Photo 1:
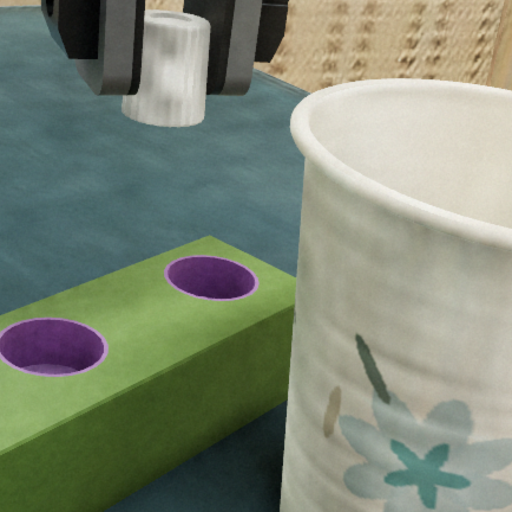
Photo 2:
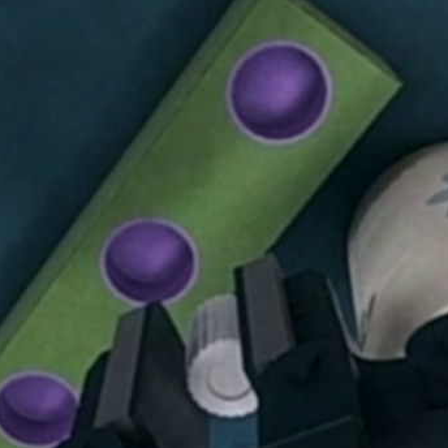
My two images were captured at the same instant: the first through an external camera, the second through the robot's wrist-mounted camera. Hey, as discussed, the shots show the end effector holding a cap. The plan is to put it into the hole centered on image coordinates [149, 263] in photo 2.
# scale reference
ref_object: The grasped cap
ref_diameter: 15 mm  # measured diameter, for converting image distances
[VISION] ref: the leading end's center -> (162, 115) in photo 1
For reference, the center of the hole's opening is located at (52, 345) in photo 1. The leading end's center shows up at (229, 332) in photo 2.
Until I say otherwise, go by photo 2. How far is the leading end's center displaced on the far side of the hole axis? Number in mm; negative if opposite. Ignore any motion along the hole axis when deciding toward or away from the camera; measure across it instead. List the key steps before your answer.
Photo 2: leading end at (229, 332), hole at (149, 263)
Photo 1: leading end at (162, 115), hole at (52, 345)
Let g be the gap along the axis, d the offset away from photo 2's camera, and s the offset to the right in photo 2
s ≈ 15.8 mm
In photo 2 it looks 11.0 mm out along the axis: 0.42 g + 0.91 d - 0.08 s = 11.0
In photo 1 it looks 42.9 mm out along the axis: 0.85 g - 0.52 d - 0.1 s = 42.9
Solving: g = 47.2 mm, d = -8.3 mm
Final answer: -8.3
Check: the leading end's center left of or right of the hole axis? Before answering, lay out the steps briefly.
Leading end at (229, 332), hole at (149, 263)
Gap along the axis ≈ 47.4 mm
Pushed straight in, it lands at (220, 229)
Its miss has a component of 70.8 px right
Scale that way ≈ 4.49 px/mm
Offset = 70.8 / 4.49 = 15.8 mm
Final answer: right
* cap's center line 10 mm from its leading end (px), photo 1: (167, 61)
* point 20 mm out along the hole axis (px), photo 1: (58, 254)
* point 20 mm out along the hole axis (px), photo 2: (146, 303)
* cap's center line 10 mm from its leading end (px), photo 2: (229, 357)
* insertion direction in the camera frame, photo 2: [-0.04, -0.41, 0.91]
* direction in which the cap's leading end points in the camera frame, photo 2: [-0.01, -0.35, 0.94]
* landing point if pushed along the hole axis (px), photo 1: (138, 336)
